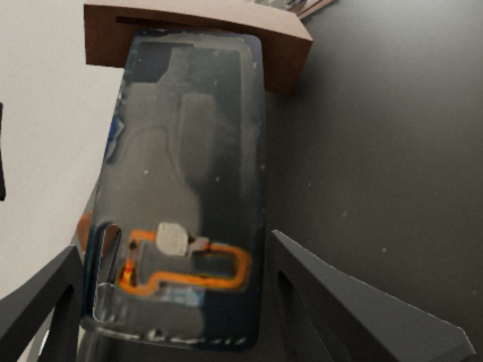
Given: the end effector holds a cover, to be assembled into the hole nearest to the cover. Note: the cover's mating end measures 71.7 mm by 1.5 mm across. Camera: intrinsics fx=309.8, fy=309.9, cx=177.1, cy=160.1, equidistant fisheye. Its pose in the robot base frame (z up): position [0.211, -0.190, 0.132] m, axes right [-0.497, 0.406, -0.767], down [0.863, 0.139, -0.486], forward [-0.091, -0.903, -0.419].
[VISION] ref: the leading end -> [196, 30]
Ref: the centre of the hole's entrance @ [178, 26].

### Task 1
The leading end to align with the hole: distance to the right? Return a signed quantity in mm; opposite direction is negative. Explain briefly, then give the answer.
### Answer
Leading end at [196, 30], hole at [178, 26]
Gap along the axis ≈ 3.8 mm
Pushed straight in, it lands at [197, 28]
Its miss has a component of 18.6 px to the right
Scale that way ≈ 1.73 px/mm
Offset = 18.6 / 1.73 = 10.8 mm
Answer: -10.8

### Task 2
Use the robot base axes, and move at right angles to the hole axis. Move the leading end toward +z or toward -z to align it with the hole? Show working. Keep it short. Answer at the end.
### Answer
Move to the right ≈ -10.8 mm, along [-0.37, 0.39, -0.84]
Move further from the camera ≈ 0.8 mm, along [0.58, -0.62, -0.54]
z: -10.8 × -0.84 + 0.8 × -0.54 = 8.6 mm
Answer: +z

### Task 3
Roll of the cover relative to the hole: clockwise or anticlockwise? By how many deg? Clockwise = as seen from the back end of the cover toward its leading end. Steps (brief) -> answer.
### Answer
Across its leading end, its midline runs from [140, 29] to [254, 35]
Matched to the hole, that would run from [139, 24] to [252, 39]
So it's rolled about 7° anticlockwise
Answer: Anticlockwise, 7°

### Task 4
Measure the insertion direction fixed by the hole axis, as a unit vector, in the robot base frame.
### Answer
[-0.73, -0.68, 0.00]

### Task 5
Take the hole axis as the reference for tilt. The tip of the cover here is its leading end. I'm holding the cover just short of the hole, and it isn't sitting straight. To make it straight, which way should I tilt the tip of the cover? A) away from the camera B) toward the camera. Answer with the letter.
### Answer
A

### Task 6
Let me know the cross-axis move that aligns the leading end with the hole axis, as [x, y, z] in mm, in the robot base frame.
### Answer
[4.4, -4.7, 8.7]

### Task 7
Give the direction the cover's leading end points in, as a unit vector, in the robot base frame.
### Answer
[-0.86, -0.46, 0.20]

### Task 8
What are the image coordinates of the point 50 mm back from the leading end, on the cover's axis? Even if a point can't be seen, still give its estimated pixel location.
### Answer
[191, 100]

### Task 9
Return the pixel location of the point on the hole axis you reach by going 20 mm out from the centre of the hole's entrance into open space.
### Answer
[175, 40]
